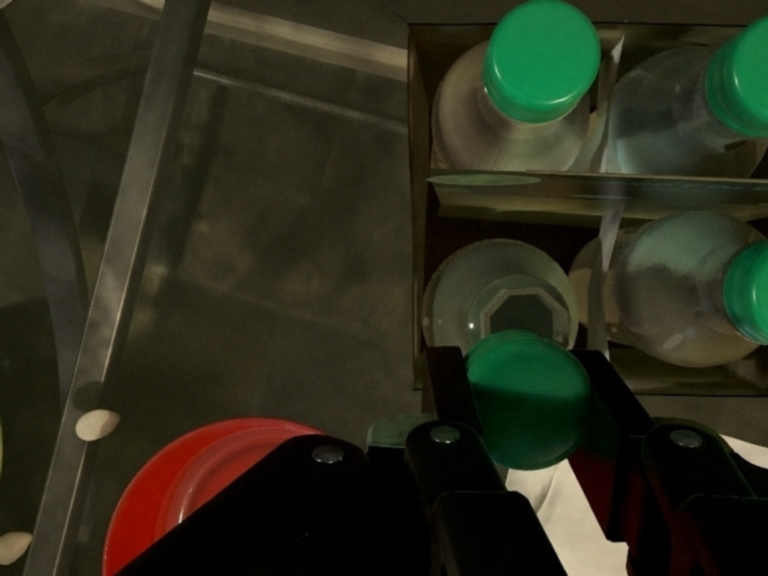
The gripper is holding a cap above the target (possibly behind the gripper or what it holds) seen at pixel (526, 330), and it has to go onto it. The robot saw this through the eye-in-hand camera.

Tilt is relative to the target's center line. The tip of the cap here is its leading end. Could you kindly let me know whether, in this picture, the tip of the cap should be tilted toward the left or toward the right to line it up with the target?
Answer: The tip should be tilted toward the right.
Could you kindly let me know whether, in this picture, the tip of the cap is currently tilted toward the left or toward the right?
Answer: The tip is tilted toward the left.
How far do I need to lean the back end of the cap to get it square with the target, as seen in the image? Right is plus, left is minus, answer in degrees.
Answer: -4°
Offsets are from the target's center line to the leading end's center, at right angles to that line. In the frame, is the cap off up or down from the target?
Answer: down
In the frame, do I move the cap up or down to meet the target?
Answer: up
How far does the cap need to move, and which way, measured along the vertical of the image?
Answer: 11.4 mm toward the top
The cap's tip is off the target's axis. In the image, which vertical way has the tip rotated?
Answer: Up
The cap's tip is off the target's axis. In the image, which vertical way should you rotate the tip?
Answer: Down
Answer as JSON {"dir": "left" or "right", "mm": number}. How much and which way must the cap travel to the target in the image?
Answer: {"dir": "right", "mm": 4.6}
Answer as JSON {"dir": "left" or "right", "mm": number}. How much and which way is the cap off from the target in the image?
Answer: {"dir": "left", "mm": 4.6}
